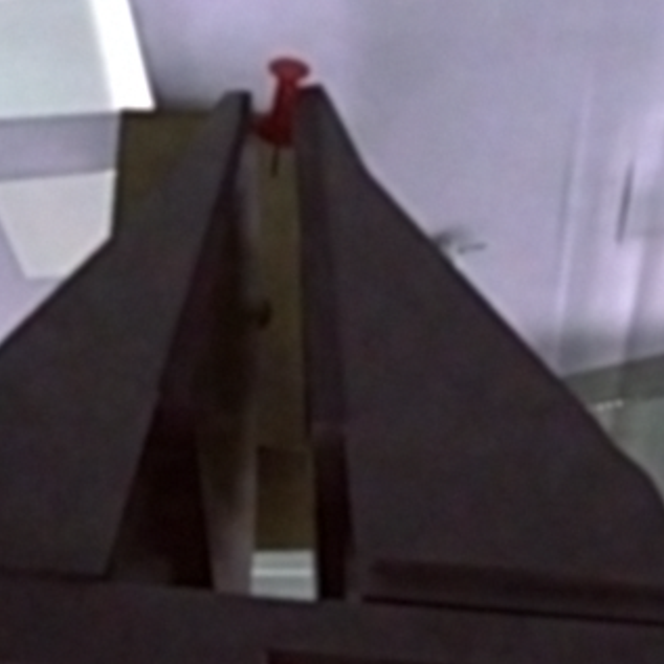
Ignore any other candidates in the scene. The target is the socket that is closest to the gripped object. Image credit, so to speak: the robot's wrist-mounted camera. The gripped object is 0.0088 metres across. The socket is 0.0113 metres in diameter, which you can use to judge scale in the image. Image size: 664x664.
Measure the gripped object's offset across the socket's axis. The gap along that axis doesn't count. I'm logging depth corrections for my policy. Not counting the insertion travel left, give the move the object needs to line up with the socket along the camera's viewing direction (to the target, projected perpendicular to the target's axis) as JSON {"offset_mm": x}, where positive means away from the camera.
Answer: {"offset_mm": 1.6}

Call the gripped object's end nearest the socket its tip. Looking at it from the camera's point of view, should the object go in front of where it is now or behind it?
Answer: behind

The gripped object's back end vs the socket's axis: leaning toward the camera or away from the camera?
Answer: Away

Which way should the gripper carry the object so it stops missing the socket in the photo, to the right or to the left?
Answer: It should carry it to the left.

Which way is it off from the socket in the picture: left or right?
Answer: Right

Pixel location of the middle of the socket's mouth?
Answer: (243, 309)

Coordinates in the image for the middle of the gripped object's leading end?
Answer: (273, 180)

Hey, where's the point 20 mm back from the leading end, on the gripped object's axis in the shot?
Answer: (287, 77)

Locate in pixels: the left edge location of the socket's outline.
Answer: (215, 303)

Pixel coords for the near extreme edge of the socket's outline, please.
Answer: (240, 333)

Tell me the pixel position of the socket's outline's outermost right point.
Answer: (272, 314)

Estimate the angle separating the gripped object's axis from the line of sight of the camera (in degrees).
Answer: 54 degrees

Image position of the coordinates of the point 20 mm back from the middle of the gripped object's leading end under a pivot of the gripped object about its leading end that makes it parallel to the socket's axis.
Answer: (287, 83)

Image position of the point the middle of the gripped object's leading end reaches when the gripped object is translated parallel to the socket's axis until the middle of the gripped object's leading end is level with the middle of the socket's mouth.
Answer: (253, 317)

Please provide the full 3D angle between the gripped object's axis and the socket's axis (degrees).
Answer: 5 degrees
